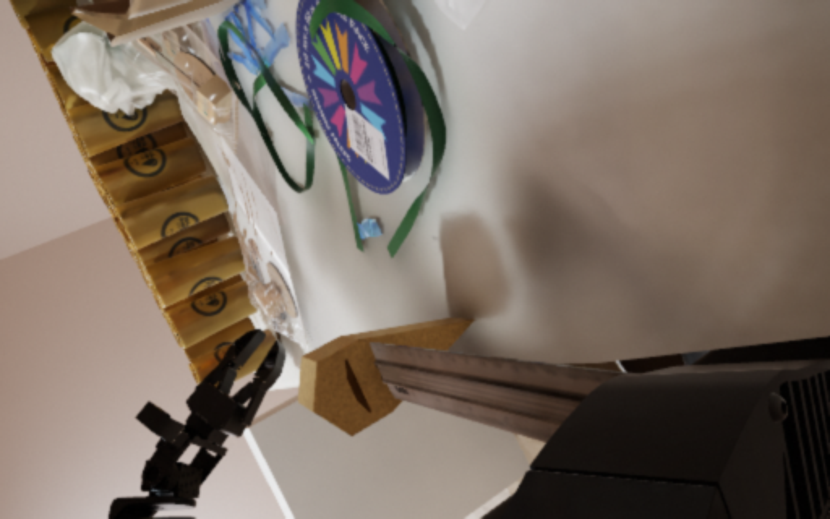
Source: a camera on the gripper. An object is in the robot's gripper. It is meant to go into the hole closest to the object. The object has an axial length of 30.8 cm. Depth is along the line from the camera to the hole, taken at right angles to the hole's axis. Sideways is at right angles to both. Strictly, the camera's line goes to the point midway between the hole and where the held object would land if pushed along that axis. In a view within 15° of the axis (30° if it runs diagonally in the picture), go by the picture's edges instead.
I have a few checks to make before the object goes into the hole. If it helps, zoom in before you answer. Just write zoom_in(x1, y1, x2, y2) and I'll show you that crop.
zoom_in(300, 270, 530, 500)
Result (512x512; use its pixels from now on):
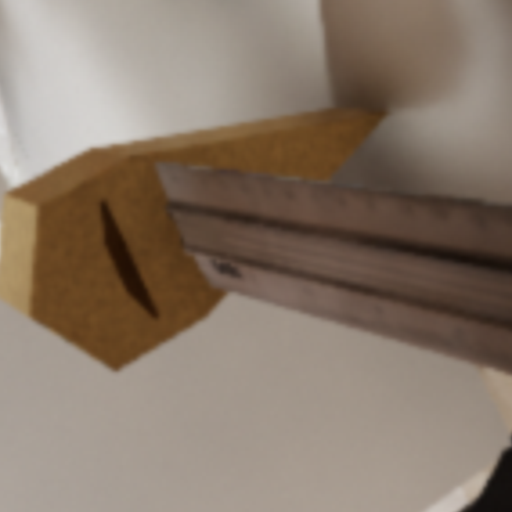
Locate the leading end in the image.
[180, 226]
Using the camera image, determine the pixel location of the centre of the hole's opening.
[124, 263]
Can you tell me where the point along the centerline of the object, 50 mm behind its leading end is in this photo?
[280, 248]
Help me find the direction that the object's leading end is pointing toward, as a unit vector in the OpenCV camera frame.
[-0.44, 0.07, 0.89]
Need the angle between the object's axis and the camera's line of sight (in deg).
24°
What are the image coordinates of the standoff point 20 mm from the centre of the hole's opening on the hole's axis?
[150, 274]
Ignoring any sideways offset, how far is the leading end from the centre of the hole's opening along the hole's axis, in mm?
Can't tell exactly at this size: probably 5 to 42 mm. A closer look would settle it.
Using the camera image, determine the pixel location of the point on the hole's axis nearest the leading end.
[167, 280]
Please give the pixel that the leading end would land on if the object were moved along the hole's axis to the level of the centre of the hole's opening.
[136, 213]
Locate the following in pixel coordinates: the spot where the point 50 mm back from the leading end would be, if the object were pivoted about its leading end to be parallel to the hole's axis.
[268, 252]
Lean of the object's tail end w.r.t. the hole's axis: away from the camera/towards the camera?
Away
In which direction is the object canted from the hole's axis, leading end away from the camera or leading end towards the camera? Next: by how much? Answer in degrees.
Towards, 3°
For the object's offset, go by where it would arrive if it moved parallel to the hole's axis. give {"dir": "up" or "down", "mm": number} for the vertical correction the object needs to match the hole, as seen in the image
{"dir": "down", "mm": 12.4}
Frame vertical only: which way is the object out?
Toward the top
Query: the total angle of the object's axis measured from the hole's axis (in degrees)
3°
